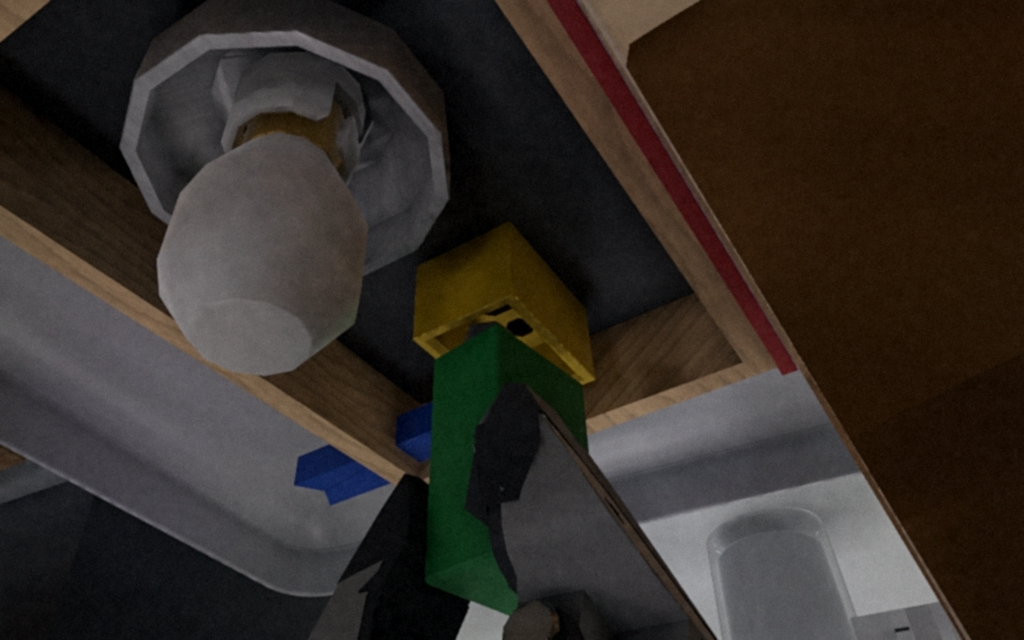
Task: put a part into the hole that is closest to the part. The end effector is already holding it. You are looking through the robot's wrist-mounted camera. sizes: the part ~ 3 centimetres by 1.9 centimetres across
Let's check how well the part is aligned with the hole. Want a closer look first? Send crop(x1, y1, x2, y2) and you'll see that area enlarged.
crop(240, 90, 790, 640)
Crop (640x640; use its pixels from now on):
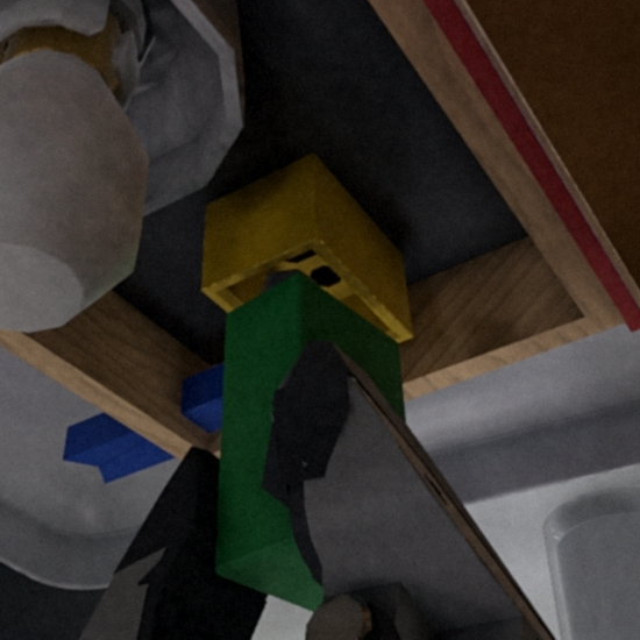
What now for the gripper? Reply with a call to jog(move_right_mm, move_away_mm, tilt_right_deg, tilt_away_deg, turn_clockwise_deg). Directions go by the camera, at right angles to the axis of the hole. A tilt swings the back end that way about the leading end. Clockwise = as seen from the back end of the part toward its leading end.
jog(0.4, 9.7, 1, 0, 9)
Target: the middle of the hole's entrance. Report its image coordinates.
(311, 315)
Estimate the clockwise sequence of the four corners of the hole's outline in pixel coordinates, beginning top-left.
(217, 292), (314, 249), (398, 336), (309, 370)
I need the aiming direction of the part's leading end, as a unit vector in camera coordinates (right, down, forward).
[-0.03, -0.77, 0.64]
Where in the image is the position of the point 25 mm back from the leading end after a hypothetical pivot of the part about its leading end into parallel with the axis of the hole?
(313, 409)
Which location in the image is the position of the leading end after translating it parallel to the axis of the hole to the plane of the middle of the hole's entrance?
(307, 285)
